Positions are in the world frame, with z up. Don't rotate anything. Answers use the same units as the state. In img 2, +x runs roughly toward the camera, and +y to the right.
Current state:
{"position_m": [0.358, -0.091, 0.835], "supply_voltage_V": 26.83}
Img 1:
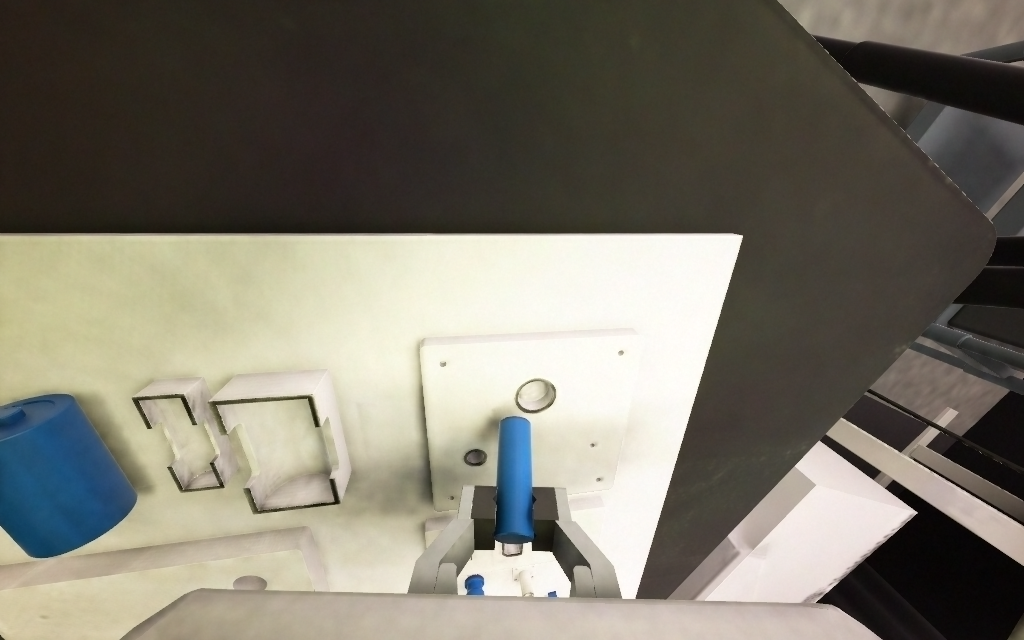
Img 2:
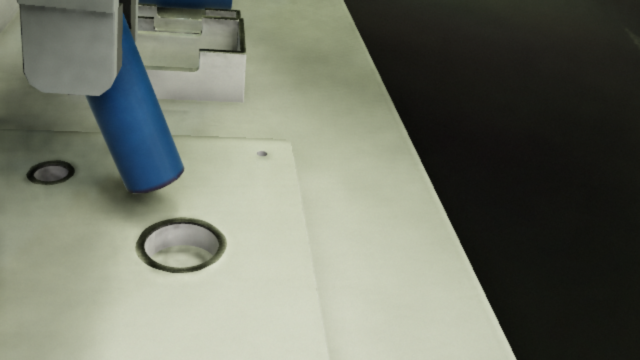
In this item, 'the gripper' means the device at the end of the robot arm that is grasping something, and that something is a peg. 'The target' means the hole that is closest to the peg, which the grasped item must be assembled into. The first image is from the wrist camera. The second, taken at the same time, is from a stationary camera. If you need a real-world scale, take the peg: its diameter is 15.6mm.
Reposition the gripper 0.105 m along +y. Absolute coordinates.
[0.358, 0.014, 0.835]
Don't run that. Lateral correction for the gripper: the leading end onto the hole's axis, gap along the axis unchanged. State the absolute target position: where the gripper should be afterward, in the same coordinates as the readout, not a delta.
[0.370, -0.083, 0.835]
